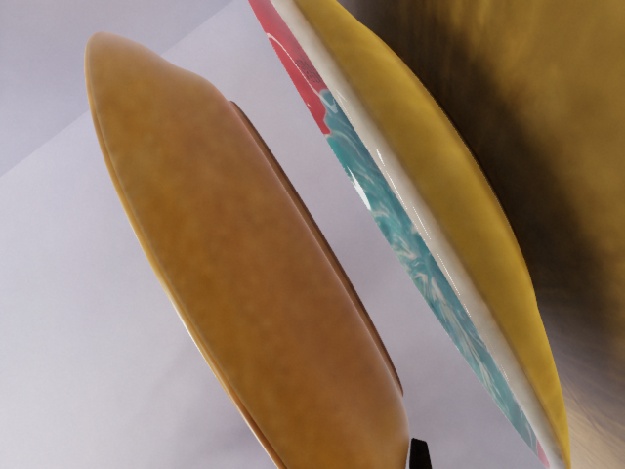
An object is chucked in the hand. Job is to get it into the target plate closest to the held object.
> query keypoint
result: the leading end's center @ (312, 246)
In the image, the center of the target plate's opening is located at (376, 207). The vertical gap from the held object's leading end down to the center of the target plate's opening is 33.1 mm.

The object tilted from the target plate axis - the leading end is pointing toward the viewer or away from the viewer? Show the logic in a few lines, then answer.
If it were straight, the object would be seen about 99° from end-on
It's seen about 86° from end-on
Its rear end leans 99 - 86 = 13° toward the viewer, so its leading end points away from the viewer
Answer: away
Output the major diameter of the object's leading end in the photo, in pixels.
343 px
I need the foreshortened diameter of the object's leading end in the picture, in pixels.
25 px
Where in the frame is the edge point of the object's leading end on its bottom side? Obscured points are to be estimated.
(392, 382)
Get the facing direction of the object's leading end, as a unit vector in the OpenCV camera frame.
[0.86, -0.50, 0.08]
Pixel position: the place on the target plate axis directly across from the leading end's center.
(315, 244)
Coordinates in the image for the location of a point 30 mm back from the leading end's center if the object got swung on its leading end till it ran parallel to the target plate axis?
(257, 280)
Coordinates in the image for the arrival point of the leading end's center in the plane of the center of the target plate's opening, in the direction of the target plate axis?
(378, 207)
